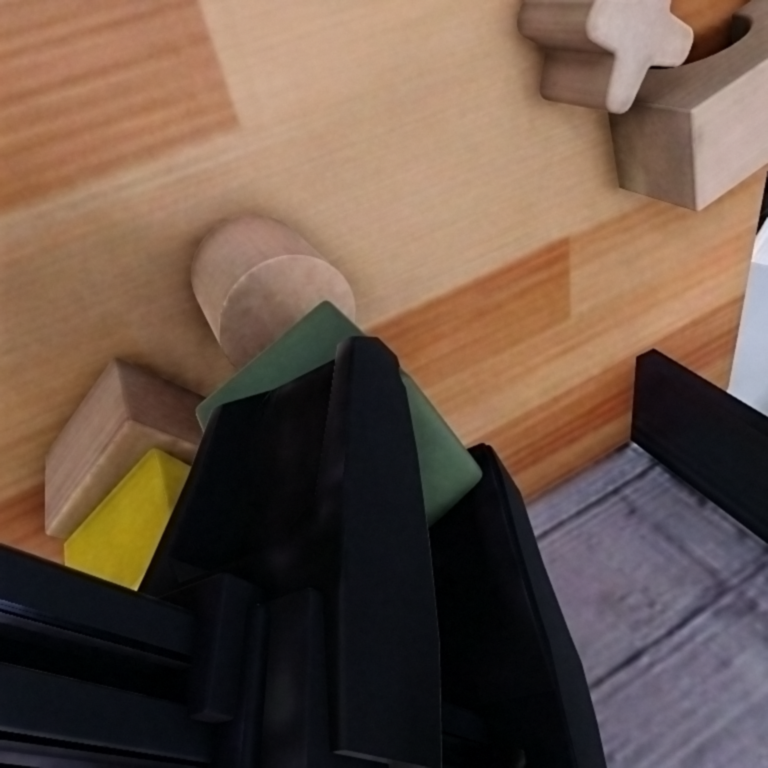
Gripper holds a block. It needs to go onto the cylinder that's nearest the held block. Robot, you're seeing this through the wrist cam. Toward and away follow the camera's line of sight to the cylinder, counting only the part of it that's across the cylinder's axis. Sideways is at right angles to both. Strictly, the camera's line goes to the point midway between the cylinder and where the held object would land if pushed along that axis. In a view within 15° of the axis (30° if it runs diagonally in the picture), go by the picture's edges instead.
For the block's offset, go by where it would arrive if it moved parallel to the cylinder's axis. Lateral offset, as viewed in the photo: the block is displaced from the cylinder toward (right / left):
Left
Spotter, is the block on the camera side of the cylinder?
No
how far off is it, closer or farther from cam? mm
farther, 1.5 mm
